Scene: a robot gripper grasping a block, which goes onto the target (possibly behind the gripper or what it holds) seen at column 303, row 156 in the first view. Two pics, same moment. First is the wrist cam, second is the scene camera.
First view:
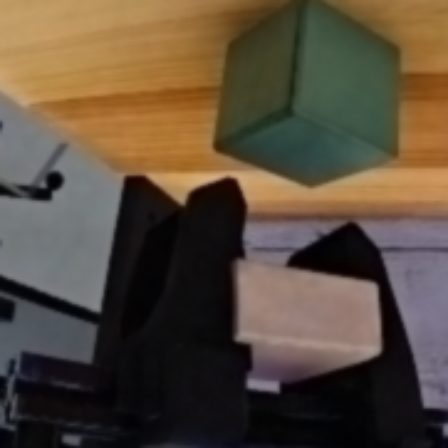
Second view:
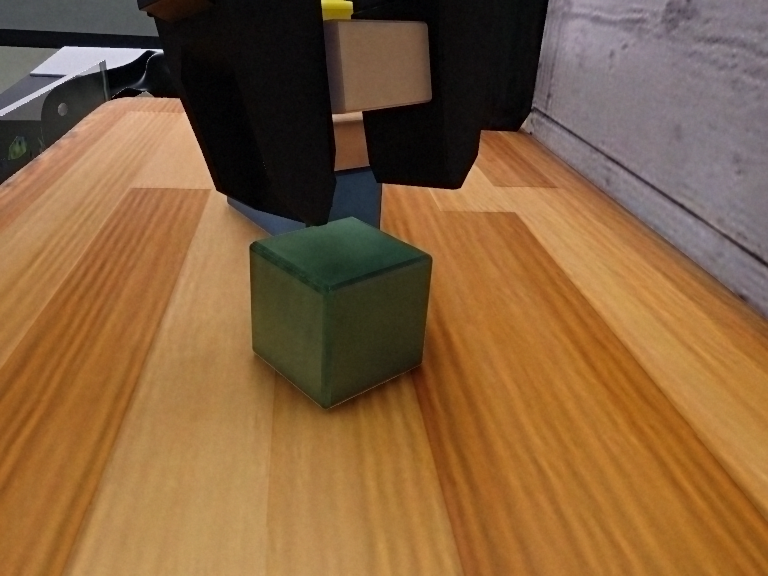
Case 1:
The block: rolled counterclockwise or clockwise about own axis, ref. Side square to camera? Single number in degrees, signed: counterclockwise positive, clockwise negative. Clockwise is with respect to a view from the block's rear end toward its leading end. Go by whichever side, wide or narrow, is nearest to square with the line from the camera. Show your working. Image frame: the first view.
Across its leading end, its midline runs from [205, 282] to [337, 303]
Square to the camera, that would run from [200, 295] to [349, 291]
So it's rolled about 28° clockwise
Answer: -28
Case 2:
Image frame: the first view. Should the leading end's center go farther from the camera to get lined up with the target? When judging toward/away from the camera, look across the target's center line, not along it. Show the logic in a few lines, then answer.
The first view: leading end at [274, 293], target at [303, 156]
The second view: leading end at [338, 109], target at [341, 247]
Let g be the gap along the axis, d the offset away from the first view's camera, and s the offset to the right in the first view
s ≈ -2.9 mm
In the first view it looks 27.7 mm out along the axis: 0.92 g + 0.4 d = 27.7
In the second view it looks -1.4 mm across the axis (right is positive): 0.97 d + 0.23 s = -1.4
Solving: g = 30.4 mm, d = -0.8 mm
Answer: yes
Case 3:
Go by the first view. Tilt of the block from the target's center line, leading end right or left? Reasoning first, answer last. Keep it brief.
Leading end at [274, 293]
10 mm back along its center line: [275, 342]
If it were straight, that would be at [268, 343]
The difference has a component of 6.6 px right
At about 5.12 px/mm, that's 6.6 / 5.12 = 1.3 mm
Its rear end leans asin(1.3 / 10) = 7° that way, so its leading end points left
Answer: left
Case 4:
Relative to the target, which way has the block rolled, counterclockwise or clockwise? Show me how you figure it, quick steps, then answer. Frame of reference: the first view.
Across its leading end, its midline runs from [205, 282] to [337, 303]
Matched to the target, that would run from [212, 278] to [329, 307]
So it's rolled about 11° counterclockwise
Answer: counterclockwise
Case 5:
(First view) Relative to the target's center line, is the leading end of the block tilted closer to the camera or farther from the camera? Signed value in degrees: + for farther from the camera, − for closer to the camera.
9
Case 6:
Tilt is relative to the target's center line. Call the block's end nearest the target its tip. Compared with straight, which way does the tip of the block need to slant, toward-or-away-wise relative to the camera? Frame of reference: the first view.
Toward the camera
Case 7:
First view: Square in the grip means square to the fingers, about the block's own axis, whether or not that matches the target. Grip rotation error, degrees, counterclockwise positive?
+9°
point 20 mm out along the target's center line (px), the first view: [294, 245]
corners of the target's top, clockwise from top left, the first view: [208, 151], [292, 110], [401, 162], [311, 191]
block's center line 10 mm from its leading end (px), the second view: [333, 54]
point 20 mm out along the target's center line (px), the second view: [344, 158]
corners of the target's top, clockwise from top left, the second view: [246, 240], [352, 214], [436, 254], [326, 291]
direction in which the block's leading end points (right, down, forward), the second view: [0.07, 0.95, 0.31]
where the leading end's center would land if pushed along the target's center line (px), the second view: [334, 252]
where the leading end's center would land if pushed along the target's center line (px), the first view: [289, 153]
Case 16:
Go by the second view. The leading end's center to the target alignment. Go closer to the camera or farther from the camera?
farther
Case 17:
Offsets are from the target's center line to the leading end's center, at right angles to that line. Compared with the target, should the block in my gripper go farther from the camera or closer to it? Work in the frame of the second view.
It should go farther from the camera.
